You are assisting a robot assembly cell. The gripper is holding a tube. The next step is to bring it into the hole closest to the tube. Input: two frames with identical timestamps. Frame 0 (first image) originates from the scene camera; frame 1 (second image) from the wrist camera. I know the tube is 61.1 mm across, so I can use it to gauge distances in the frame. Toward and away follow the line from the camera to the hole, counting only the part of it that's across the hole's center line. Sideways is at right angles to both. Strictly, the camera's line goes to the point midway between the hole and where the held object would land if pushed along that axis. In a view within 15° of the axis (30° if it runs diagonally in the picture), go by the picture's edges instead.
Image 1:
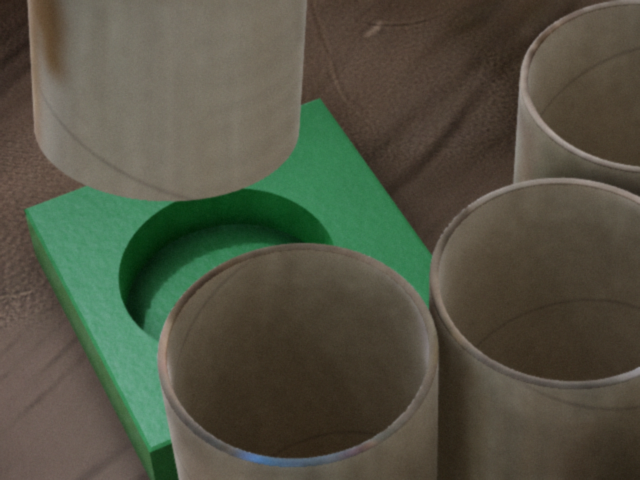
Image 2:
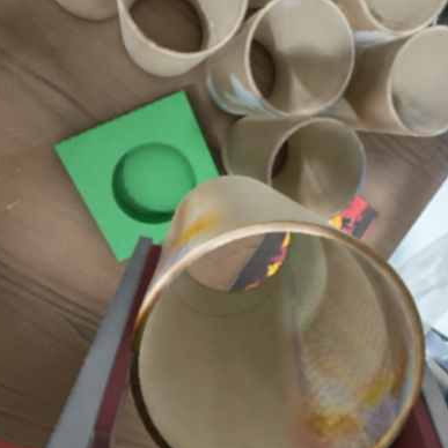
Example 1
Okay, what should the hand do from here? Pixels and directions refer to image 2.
Tilt the tube's back end 7 degrees right and 11 degrees away from the camera, pivoting on its leading end. Move the tube 24.7 mm left and 20.7 mm towards the camera. Then push it straight in.

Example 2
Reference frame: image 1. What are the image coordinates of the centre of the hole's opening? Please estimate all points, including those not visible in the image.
(228, 269)

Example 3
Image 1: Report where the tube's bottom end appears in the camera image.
(167, 122)

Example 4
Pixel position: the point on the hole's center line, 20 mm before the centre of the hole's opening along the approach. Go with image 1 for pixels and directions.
(222, 222)

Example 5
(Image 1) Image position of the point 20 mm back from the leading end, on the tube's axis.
(167, 48)

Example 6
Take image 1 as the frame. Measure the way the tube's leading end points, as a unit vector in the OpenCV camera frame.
[-0.06, 0.79, 0.61]

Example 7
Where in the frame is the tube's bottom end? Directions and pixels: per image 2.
(232, 236)

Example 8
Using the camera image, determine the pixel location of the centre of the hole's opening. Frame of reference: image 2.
(155, 184)

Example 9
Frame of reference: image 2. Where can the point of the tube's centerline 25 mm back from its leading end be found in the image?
(238, 253)

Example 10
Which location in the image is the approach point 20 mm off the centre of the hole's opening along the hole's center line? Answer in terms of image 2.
(157, 190)

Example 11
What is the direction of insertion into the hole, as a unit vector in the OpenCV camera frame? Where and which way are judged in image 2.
[-0.22, -0.22, 0.95]

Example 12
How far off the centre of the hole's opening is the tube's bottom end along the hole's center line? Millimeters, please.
91.6 mm

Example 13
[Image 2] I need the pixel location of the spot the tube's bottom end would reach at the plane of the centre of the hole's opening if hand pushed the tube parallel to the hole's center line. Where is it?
(197, 191)

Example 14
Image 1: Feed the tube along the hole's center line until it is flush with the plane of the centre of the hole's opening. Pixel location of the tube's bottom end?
(203, 359)
